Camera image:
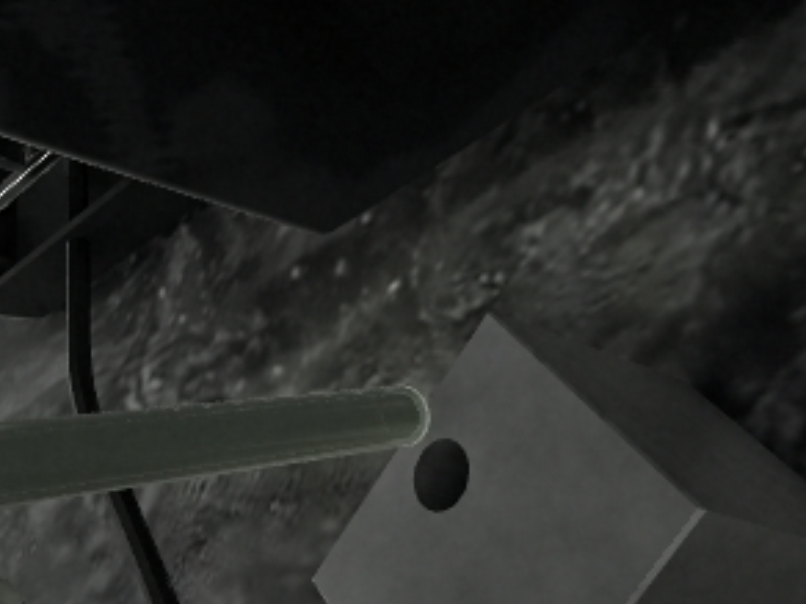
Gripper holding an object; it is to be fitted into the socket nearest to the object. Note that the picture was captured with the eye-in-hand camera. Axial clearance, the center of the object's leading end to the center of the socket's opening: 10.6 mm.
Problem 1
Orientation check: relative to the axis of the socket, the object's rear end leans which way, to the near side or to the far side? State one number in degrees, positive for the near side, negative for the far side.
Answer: +17.2
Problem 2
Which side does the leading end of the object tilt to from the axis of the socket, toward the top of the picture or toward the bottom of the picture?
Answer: Up
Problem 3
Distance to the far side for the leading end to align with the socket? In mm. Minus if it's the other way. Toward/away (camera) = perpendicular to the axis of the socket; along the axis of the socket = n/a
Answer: -1
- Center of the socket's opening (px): (440, 475)
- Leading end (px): (402, 415)
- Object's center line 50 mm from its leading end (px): (207, 439)
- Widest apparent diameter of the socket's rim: 74 px
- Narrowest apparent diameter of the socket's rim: 54 px
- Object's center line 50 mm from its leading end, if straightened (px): (151, 343)
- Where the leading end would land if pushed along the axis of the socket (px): (448, 429)
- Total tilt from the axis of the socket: 21.0 deg
